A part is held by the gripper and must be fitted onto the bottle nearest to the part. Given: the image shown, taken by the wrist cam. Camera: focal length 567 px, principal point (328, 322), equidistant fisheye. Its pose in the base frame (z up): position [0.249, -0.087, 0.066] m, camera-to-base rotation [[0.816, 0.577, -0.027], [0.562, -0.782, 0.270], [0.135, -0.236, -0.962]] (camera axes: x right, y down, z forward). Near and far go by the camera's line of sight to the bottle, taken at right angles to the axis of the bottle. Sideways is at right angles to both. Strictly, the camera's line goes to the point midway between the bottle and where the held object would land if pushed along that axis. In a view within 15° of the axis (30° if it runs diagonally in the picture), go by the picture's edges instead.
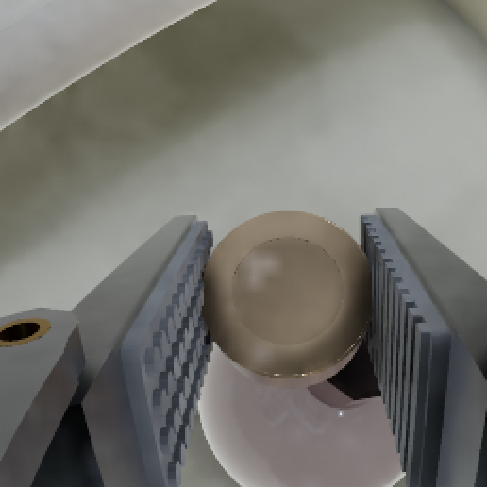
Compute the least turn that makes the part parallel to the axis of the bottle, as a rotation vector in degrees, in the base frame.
[-3, 4, 0]

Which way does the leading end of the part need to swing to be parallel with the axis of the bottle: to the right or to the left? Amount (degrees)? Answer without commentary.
left, 4°

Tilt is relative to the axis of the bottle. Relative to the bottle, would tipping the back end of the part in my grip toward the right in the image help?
Yes

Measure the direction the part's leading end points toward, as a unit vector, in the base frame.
[0.07, 0.05, -1.00]

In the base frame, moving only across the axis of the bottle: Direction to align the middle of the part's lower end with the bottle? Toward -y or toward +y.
+y

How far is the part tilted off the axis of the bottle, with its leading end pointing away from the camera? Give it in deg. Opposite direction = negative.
3

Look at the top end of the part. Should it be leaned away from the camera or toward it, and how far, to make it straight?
Away from the camera, 3 degrees
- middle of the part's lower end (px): (289, 312)
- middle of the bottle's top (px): (366, 341)
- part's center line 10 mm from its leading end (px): (288, 297)
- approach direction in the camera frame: [-0.13, 0.24, 0.96]
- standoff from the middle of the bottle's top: 4.4 mm
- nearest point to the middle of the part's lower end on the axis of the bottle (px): (371, 336)
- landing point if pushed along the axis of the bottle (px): (287, 317)
